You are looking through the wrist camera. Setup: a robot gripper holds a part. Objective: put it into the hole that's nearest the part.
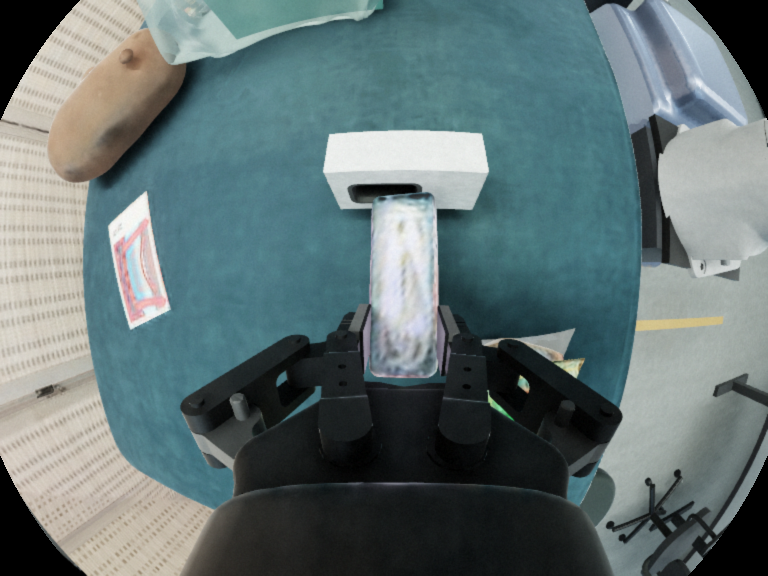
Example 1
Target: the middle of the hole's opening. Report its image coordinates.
(385, 193)
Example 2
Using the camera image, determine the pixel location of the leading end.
(404, 199)
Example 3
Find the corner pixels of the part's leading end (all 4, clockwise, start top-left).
(373, 195), (430, 189), (434, 203), (380, 208)
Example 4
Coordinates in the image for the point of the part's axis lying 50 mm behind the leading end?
(404, 277)
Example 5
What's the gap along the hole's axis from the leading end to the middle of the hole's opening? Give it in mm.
1 mm
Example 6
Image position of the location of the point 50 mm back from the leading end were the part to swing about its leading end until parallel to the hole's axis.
(403, 278)
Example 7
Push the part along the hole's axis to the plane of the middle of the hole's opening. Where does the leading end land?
(404, 197)
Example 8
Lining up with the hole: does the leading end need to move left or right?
left
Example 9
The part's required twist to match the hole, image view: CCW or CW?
CW
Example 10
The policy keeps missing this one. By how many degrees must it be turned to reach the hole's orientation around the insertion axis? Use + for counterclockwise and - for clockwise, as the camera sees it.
-11°
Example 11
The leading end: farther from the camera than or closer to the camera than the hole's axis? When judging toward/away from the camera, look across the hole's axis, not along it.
farther
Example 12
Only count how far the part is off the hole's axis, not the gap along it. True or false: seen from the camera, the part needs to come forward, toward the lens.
True
